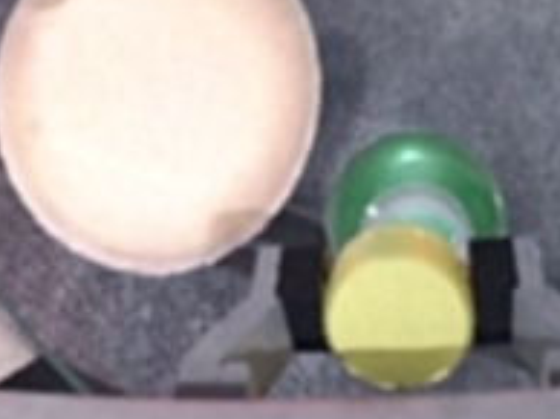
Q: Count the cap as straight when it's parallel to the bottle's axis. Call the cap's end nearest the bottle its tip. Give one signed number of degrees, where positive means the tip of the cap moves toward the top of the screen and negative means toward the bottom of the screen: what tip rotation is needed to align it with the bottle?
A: -9
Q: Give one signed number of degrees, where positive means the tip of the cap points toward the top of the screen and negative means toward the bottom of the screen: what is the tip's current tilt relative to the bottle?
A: 9
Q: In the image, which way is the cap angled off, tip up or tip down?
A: Tip up
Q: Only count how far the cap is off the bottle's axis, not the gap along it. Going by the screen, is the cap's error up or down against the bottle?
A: The error is down on the screen.
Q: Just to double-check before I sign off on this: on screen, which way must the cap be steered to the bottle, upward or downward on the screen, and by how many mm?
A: Upward, 4.3 mm
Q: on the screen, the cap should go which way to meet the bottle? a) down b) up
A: b
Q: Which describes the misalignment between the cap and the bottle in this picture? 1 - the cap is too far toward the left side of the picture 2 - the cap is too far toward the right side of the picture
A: 1
